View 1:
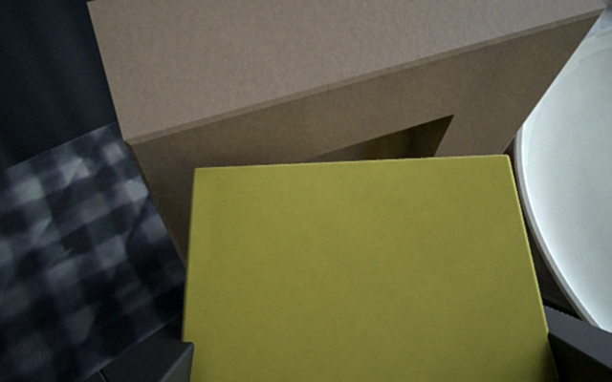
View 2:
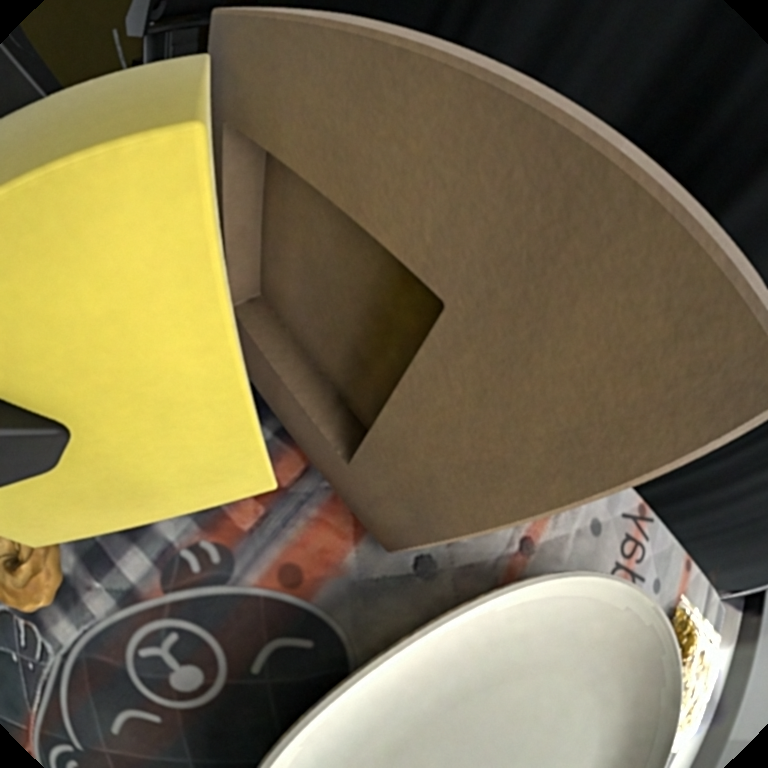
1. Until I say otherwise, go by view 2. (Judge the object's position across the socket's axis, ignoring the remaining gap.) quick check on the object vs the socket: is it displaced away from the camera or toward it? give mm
toward the camera, 11.6 mm

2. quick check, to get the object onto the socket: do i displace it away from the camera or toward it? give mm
away from the camera, 11.6 mm

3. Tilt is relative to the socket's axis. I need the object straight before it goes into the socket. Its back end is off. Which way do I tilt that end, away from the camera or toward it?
Toward the camera.

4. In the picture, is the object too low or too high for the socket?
It's too high in the picture.

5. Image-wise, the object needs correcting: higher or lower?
Lower

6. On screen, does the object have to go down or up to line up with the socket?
Down

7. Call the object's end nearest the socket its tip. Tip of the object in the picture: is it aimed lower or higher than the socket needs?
lower
